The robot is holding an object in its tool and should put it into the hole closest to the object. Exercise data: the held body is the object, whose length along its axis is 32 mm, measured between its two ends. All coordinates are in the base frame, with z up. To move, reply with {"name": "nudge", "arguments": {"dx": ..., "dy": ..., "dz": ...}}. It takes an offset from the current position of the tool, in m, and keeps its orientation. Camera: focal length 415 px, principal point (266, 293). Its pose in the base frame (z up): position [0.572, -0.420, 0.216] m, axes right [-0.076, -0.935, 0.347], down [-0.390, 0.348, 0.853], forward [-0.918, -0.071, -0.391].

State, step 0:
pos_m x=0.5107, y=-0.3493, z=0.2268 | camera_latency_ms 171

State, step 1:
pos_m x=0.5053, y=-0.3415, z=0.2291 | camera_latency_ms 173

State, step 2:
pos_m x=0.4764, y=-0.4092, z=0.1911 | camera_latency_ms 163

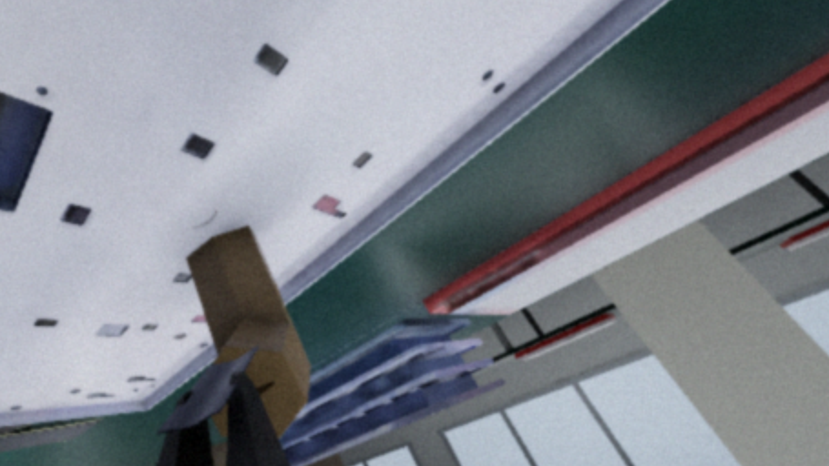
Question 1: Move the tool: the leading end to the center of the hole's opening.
{"name": "nudge", "arguments": {"dx": -0.0154, "dy": 0.0000, "dz": 0.0077}}

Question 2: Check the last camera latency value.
163 ms
